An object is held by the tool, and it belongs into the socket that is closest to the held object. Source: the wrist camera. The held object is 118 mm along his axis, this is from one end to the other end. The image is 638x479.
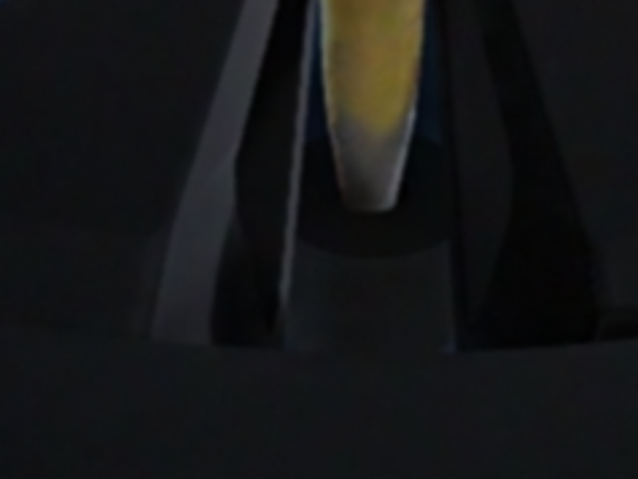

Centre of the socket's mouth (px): (372, 189)
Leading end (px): (368, 201)
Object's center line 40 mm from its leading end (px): (371, 42)
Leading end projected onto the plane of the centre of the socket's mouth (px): (368, 208)
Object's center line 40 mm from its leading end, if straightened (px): (371, 4)
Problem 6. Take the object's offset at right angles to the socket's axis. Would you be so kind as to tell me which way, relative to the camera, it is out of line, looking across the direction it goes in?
Toward the camera
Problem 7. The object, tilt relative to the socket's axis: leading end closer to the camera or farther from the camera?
Farther
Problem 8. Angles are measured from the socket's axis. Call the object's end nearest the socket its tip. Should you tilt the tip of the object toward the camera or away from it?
toward
